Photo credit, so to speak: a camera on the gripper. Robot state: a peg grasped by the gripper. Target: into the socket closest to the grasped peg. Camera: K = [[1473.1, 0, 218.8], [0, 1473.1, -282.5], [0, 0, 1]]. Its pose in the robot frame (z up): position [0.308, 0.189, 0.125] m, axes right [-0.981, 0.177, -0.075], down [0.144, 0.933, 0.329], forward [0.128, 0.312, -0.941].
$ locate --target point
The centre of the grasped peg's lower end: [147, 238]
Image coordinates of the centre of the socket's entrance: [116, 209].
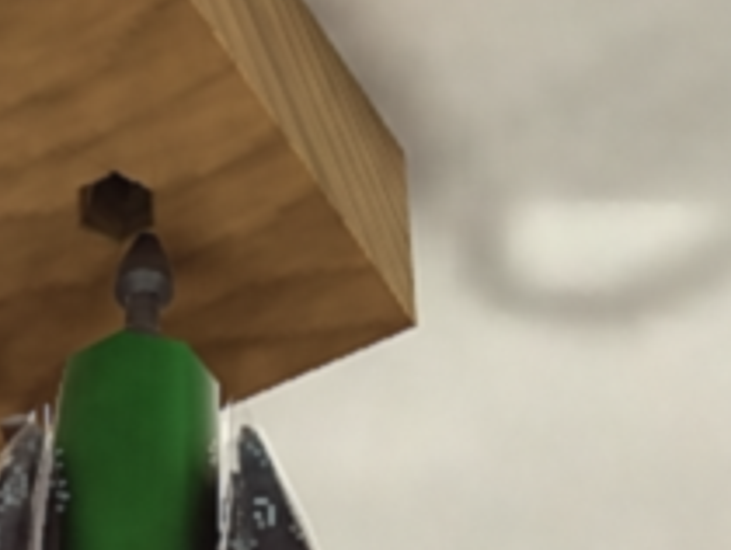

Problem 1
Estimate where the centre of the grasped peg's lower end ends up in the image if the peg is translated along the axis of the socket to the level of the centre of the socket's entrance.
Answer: [149, 228]

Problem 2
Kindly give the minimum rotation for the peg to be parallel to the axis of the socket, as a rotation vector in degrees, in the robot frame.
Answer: [2, 4, 0]

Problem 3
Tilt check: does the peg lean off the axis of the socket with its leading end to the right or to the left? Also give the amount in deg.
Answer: 4.5° left

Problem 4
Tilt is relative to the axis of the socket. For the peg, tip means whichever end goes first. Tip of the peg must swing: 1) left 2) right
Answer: 2

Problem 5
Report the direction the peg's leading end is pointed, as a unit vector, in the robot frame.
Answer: [0.07, -0.04, -1.00]

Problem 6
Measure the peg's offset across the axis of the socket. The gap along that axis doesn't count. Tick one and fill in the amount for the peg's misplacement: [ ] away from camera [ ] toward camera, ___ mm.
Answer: Away from camera, 1.2 mm

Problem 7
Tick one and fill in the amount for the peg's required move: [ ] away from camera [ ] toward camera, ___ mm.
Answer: Toward camera, 1.2 mm

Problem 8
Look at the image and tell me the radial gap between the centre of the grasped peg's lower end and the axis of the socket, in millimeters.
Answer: 3.2
